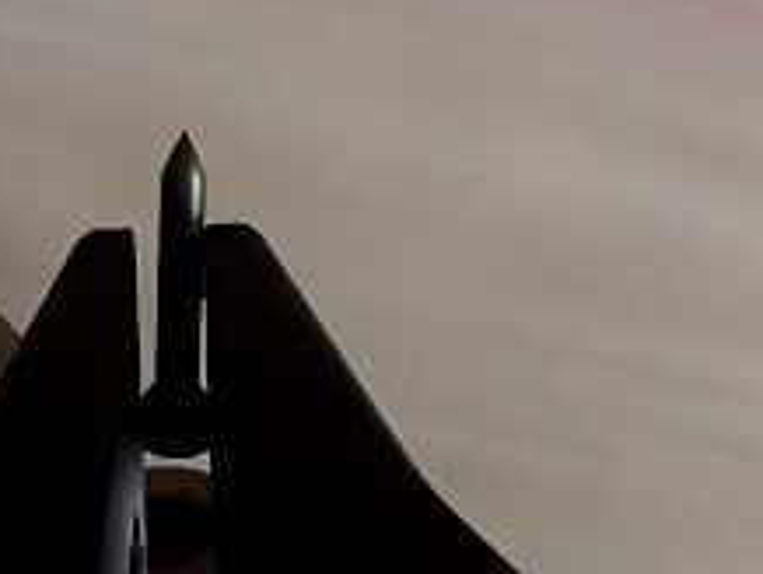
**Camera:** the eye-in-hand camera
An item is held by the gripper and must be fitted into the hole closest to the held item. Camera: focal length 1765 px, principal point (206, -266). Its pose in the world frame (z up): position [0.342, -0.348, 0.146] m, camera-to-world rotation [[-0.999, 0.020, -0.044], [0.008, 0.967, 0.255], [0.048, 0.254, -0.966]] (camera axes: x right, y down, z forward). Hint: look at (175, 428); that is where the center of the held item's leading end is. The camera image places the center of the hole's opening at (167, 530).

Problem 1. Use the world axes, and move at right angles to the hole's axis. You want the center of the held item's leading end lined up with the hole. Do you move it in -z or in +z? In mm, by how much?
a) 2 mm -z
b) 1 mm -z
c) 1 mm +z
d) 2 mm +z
a

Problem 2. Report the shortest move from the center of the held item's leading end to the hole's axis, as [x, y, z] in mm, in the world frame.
[0.3, 0.0, -1.9]

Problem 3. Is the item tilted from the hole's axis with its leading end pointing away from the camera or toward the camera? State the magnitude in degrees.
1 degree toward

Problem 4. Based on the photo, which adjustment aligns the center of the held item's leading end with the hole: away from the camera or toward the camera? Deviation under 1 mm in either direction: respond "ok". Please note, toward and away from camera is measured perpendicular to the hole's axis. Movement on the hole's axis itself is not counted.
away

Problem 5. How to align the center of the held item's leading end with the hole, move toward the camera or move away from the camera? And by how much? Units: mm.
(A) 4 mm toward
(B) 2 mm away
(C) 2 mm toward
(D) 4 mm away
B
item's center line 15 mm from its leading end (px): (182, 206)
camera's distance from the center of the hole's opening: 12.4 cm
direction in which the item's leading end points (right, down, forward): [-0.03, 0.97, 0.23]
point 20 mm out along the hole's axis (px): (173, 250)
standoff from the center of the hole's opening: 9 mm
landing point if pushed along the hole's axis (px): (172, 551)
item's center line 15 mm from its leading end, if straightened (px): (179, 209)
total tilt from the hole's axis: 2 degrees
